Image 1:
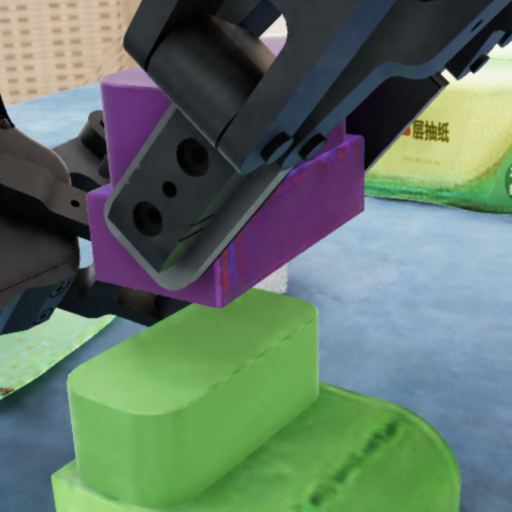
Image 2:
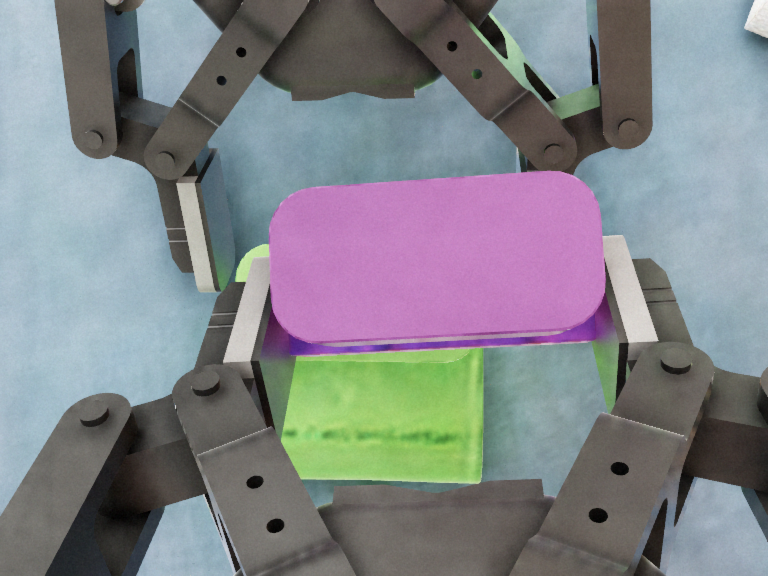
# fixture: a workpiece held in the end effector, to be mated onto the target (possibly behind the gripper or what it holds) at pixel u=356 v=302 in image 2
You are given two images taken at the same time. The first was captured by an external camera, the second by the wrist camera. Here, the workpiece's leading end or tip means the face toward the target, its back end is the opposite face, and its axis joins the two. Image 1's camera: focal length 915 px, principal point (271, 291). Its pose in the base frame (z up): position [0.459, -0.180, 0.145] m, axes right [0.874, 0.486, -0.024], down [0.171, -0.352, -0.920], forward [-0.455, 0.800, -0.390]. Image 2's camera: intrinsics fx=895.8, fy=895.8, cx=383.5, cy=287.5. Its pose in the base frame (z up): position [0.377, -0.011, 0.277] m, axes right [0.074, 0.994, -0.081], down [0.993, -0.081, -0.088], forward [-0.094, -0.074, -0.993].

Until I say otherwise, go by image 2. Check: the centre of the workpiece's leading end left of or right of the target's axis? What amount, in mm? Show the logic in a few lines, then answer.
Leading end at (439, 280), target at (356, 302)
Gap along the axis ≈ 14.4 mm
Pushed straight on, it lands at (440, 285)
Its miss has a component of 84.0 px right
Scale that way ≈ 4.07 px/mm
Offset = 84.0 / 4.07 = 20.6 mm
=> 20.6 mm right

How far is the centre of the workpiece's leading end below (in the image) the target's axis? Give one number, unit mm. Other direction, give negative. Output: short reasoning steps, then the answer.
Leading end at (439, 280), target at (356, 302)
Gap along the axis ≈ 14.4 mm
Pushed straight on, it lands at (440, 285)
Its miss has a component of 15.7 px up in the image
Scale that way ≈ 4.07 px/mm
Offset = 15.7 / 4.07 = 3.9 mm
=> -3.9

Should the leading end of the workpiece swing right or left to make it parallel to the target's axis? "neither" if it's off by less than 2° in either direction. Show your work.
Leading end at (439, 280)
30 mm back along its center line: (434, 265)
If it were straight, that would be at (436, 265)
The difference has a component of 1.8 px left
At about 5.13 px/mm, that's 1.8 / 5.13 = 0.4 mm
Its back end leans asin(0.4 / 30) = 1° that way, so its leading end points right
=> neither

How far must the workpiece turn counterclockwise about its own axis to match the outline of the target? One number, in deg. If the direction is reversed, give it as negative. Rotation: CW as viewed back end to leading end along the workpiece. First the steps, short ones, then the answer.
Across its leading end, its midline runs from (301, 288) to (582, 271)
Matched to the target, that would run from (300, 279) to (582, 280)
So it's rolled about 4° counterclockwise
=> -4
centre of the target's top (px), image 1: (202, 340)
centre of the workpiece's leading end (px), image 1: (240, 245)
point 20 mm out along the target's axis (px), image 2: (346, 295)
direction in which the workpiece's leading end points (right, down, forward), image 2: [0.09, 0.09, 0.99]
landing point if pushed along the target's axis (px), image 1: (242, 303)
